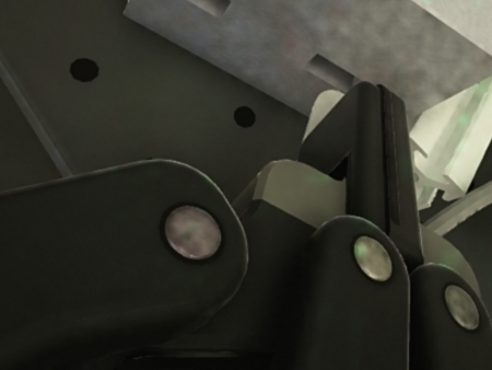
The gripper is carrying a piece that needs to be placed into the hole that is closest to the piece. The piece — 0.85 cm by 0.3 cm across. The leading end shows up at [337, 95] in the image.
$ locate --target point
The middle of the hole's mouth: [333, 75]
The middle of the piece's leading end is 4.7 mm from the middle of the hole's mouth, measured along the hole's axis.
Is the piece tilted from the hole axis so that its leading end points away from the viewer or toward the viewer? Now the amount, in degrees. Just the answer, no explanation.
away, 1.4°

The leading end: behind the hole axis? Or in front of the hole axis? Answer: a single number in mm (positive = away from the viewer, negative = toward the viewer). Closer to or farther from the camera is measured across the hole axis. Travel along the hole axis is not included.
0.0

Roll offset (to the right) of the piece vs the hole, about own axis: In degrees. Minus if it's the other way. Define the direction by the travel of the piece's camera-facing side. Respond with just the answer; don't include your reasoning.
-14.7

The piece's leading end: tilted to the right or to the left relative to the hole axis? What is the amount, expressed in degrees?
left, 2.5°
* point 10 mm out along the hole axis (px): [321, 111]
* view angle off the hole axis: 55.4°
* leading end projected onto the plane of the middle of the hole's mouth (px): [342, 78]
